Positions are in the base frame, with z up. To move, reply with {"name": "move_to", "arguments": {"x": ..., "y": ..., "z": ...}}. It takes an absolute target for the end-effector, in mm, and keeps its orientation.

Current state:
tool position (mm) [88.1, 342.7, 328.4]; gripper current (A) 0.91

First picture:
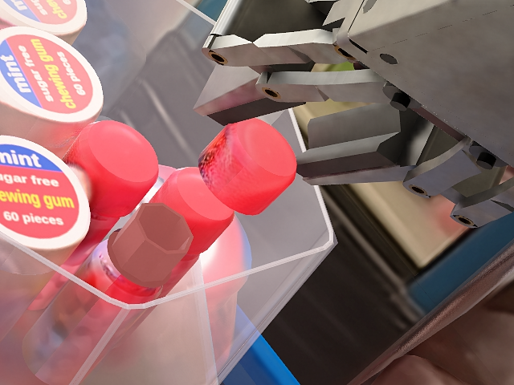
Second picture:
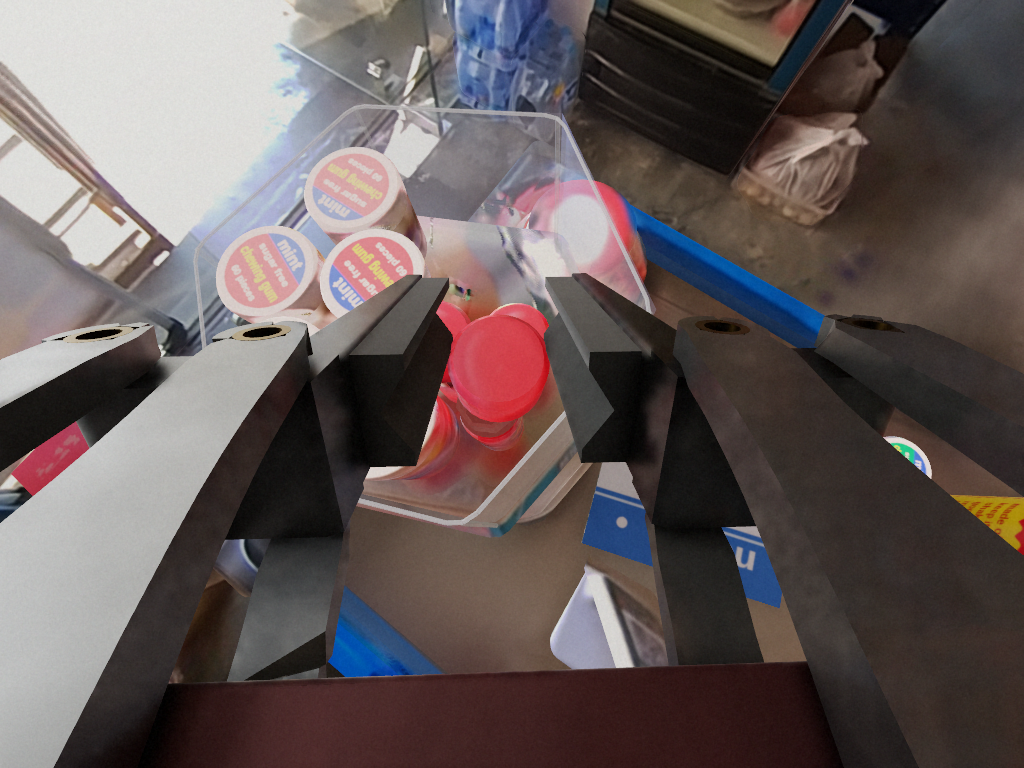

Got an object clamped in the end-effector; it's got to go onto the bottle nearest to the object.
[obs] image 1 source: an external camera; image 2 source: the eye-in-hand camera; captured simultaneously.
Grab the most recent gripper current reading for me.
0.91 A

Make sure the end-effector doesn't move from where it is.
{"name": "move_to", "arguments": {"x": 88.1, "y": 342.7, "z": 328.4}}
